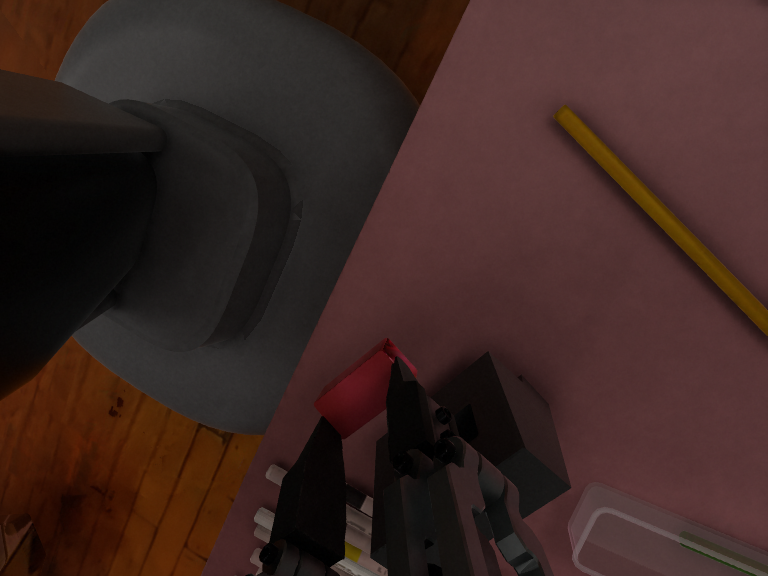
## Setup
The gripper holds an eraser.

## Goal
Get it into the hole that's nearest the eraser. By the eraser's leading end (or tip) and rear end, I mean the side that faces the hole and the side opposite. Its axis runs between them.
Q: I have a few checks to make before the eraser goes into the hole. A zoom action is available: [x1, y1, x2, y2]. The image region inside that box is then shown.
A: [330, 340, 530, 540]
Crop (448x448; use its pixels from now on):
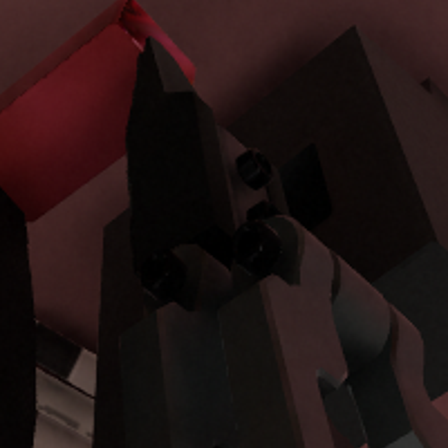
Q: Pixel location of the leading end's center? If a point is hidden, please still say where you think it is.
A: (115, 147)
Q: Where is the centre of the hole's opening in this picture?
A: (238, 240)
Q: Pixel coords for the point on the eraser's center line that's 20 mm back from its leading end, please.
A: (43, 69)
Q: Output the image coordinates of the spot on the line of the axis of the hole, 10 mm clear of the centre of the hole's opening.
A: (202, 212)
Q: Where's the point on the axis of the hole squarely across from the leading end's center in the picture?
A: (112, 140)
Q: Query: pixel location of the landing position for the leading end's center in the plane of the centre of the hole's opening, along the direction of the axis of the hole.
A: (242, 248)
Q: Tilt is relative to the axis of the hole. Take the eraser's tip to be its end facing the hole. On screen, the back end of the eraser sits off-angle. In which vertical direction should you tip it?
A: Down
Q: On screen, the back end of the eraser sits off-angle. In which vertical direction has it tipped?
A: Up
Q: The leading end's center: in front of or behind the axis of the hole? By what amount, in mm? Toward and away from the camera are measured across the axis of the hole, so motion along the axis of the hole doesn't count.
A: In front, 3 mm
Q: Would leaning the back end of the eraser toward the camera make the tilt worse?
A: No
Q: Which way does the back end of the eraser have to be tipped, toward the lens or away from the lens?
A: Toward the lens
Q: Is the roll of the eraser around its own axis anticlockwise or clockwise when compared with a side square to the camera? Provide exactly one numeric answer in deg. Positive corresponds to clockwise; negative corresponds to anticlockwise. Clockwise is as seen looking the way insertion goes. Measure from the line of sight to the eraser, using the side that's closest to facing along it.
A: 27
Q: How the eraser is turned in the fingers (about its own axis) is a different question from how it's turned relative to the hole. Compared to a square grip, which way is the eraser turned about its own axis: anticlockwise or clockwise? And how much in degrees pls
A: Clockwise, 1 degree
